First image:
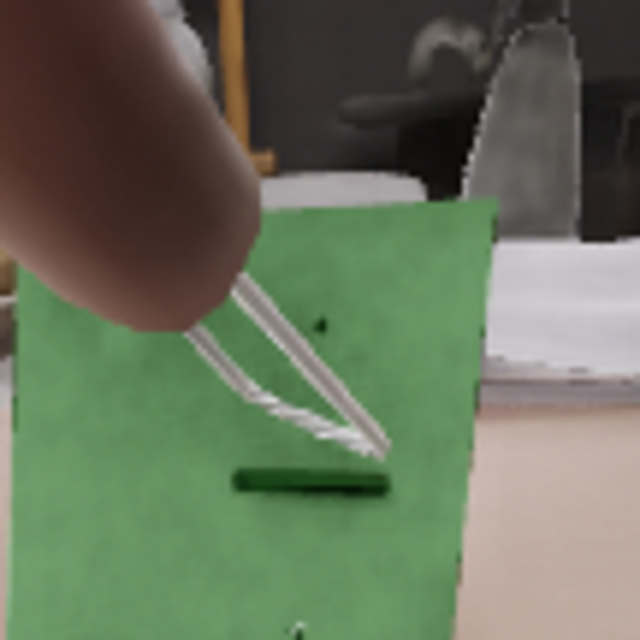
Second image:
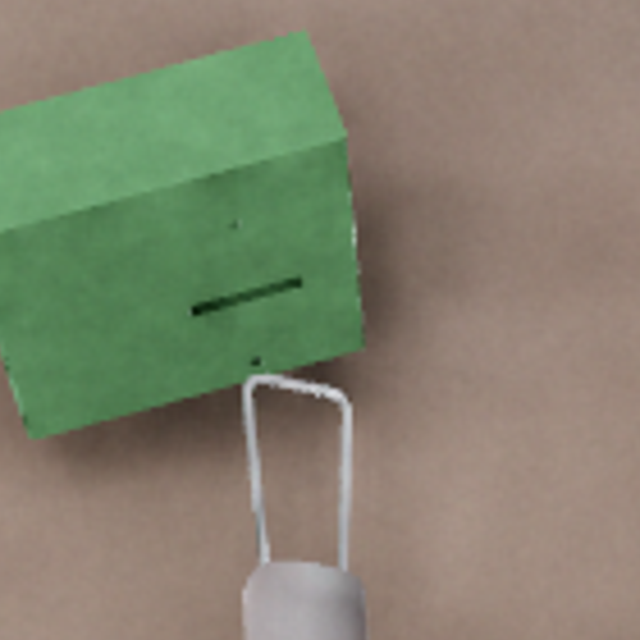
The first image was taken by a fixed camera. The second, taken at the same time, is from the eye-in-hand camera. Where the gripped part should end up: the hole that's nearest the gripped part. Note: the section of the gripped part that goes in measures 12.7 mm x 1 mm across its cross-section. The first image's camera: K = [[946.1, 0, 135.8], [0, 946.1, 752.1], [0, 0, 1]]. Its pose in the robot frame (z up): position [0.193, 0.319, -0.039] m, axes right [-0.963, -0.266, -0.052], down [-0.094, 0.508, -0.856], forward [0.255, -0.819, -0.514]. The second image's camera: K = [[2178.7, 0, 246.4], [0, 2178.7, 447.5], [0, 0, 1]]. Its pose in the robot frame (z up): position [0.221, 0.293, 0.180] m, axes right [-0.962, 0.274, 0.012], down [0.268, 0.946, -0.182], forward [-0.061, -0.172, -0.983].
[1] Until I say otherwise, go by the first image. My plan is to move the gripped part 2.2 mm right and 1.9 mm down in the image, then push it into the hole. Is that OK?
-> Not yet. That move goes the wrong way. Swing the gripped part's tail end 13 deg right and 8 deg down in the image, pivoting on its leading end. Turn it 24 deg counterclockwise, as seen from its tail end. Shift the gripped part 2.2 mm left and 1.9 mm down in the image. Then push it straight in.
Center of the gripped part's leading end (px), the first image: (323, 429)
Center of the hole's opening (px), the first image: (309, 482)
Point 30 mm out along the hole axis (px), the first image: (262, 414)
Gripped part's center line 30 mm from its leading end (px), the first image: (125, 216)
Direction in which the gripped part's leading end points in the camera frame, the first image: [0.47, 0.02, 0.88]
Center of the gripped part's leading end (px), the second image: (296, 380)
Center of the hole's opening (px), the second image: (245, 296)
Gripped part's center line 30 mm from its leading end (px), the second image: (305, 601)
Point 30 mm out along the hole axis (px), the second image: (318, 511)
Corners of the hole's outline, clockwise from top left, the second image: (186, 307), (303, 275), (304, 286), (188, 318)
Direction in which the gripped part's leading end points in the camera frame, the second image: [-0.02, -0.77, 0.64]
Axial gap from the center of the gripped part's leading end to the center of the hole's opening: 14.4 mm
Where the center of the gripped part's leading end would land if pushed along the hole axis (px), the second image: (262, 281)
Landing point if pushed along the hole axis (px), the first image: (335, 459)
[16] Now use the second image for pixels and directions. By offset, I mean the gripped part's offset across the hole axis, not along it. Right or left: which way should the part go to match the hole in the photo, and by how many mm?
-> Left, 2.3 mm
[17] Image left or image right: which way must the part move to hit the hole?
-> Image left
